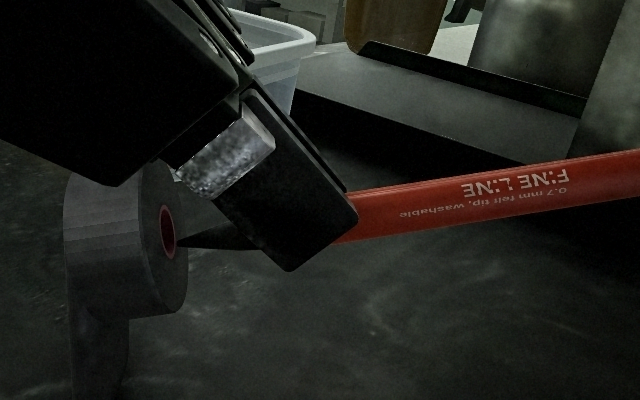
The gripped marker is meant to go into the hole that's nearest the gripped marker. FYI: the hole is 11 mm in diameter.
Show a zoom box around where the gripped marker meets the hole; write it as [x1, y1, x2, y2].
[110, 180, 240, 310]
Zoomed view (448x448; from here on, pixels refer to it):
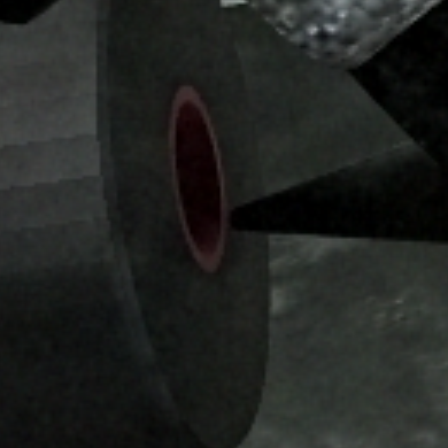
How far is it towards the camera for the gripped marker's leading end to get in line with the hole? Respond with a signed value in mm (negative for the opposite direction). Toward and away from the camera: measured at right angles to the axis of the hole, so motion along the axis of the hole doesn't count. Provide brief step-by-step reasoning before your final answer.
Leading end at [229, 220], hole at [199, 178]
Gap along the axis ≈ 2.0 mm
Pushed straight in, it lands at [200, 224]
Its miss has a component of 4.9 px nearer to the camera
Scale that way ≈ 3.81 px/mm
Offset = 4.9 / 3.81 = 1.3 mm
So: -1.3
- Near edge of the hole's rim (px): [177, 180]
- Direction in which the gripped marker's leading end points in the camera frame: [-0.99, 0.15, -0.07]
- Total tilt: 3°
